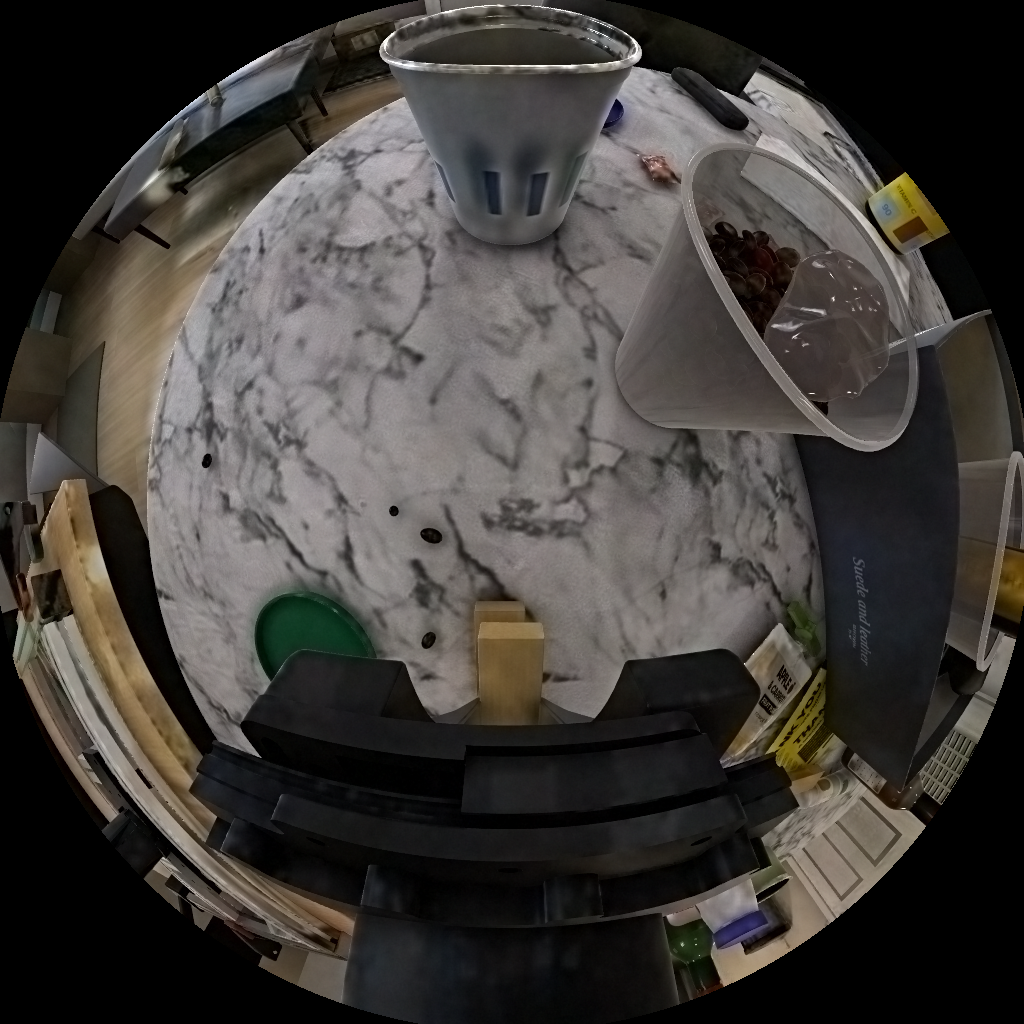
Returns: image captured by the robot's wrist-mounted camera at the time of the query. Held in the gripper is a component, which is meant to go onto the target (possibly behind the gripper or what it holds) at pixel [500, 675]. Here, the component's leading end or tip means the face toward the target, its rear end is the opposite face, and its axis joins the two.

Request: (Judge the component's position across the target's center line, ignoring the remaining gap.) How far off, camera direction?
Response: 5.5 mm too close to the camera.
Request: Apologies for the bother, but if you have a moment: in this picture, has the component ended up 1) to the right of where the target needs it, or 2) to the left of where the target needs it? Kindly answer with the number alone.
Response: 1
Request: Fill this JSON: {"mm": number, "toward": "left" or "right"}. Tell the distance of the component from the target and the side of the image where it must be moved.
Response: {"mm": 4.7, "toward": "left"}
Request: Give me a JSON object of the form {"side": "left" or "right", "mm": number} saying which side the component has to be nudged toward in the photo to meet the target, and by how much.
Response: {"side": "left", "mm": 4.7}
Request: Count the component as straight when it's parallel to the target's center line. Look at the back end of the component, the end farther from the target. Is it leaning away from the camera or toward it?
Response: Away
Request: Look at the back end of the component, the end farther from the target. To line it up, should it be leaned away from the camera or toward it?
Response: Toward it
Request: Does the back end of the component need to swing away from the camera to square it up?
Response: No
